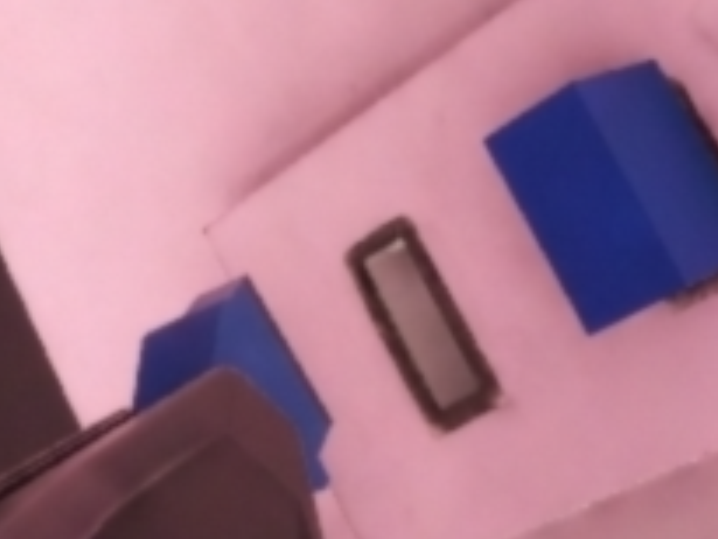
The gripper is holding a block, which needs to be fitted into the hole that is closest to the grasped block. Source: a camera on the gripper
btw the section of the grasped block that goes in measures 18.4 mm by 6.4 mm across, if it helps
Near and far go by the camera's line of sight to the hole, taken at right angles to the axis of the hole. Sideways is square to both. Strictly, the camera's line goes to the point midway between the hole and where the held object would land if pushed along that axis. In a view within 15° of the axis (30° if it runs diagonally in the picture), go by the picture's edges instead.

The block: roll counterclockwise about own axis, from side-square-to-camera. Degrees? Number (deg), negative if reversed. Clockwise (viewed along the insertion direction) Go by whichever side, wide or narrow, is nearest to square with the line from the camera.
-33
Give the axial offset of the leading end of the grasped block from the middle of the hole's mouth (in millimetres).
23.2 mm
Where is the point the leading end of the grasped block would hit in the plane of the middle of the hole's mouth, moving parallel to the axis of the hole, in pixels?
(397, 305)
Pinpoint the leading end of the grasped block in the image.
(265, 359)
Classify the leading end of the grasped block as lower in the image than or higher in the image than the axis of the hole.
higher
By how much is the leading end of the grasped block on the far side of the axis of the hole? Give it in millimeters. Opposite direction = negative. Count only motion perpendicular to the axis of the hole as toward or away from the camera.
1.8
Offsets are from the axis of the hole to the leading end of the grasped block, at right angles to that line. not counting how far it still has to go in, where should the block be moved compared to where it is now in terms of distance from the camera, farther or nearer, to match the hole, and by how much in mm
nearer, 1.8 mm
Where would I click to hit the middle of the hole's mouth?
(418, 325)
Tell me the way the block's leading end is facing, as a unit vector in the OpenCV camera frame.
[0.27, -0.28, 0.92]
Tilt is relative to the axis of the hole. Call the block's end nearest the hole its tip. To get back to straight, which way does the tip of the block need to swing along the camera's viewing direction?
Toward the camera
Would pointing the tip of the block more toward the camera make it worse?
No
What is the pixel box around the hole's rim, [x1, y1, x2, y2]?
[359, 236, 481, 413]
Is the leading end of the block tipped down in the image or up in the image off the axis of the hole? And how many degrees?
up, 18°
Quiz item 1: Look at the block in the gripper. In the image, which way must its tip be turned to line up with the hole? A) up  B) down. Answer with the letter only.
B
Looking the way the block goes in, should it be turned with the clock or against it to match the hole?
Against it
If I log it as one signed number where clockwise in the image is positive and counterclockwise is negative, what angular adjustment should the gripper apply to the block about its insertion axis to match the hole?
-9°
